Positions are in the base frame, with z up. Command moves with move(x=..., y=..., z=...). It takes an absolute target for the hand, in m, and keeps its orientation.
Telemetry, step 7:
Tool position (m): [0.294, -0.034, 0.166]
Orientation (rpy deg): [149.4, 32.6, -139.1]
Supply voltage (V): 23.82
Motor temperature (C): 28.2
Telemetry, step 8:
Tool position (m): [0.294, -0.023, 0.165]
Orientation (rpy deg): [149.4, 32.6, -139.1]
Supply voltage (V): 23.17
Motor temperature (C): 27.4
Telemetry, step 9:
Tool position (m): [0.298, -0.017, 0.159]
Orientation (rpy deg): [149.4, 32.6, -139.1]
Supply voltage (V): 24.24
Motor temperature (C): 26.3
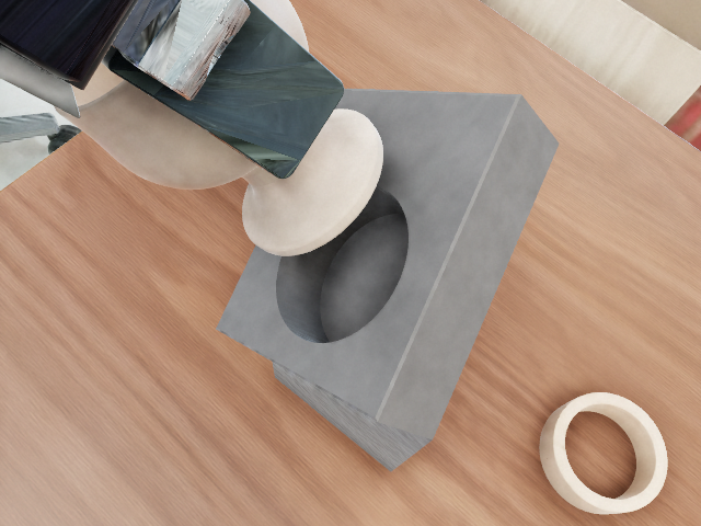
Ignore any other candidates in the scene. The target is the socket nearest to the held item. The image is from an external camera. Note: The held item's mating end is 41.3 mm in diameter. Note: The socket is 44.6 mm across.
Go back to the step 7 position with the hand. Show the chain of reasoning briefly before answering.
Now at [0.298, -0.017, 0.159]
Move by [-0.004, -0.017, 0.007]
x: 0.298 - 0.004 = 0.294
y: -0.017 - 0.017 = -0.034
z: 0.159 + 0.007 = 0.166
So: move(x=0.294, y=-0.034, z=0.166)
